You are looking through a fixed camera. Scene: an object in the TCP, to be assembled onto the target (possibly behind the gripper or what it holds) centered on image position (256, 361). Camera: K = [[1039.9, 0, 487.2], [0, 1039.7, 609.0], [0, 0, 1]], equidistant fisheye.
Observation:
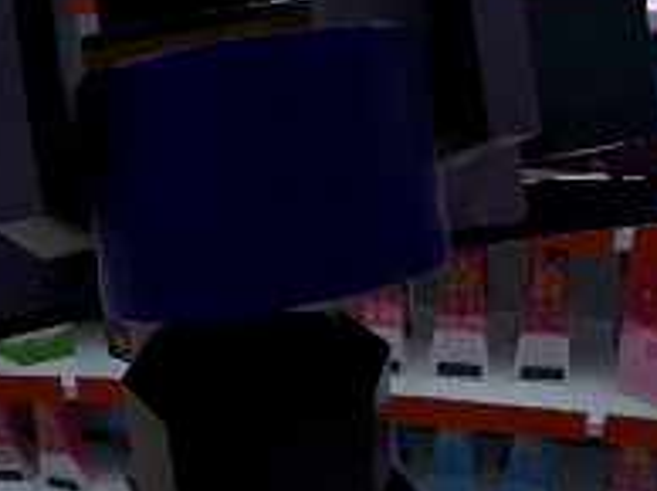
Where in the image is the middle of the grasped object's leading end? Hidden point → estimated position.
(277, 276)
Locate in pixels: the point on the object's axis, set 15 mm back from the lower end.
(251, 95)
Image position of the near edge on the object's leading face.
(275, 312)
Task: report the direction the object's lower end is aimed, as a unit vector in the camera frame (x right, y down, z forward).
[0.09, 0.87, 0.49]
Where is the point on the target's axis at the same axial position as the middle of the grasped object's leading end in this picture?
(252, 282)
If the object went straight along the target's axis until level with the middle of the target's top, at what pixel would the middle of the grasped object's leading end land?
(280, 355)
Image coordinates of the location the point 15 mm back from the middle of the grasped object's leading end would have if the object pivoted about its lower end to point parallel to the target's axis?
(272, 100)
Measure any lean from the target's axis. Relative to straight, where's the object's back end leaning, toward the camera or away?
It's leaning away from the camera.
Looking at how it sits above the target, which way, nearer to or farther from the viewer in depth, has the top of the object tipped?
Away from the viewer
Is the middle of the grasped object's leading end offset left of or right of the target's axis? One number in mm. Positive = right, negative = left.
2.0
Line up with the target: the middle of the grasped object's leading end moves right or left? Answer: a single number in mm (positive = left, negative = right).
2.0
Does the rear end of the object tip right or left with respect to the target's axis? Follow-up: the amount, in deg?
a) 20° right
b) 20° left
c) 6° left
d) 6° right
c
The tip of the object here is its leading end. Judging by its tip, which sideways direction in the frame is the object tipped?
Right
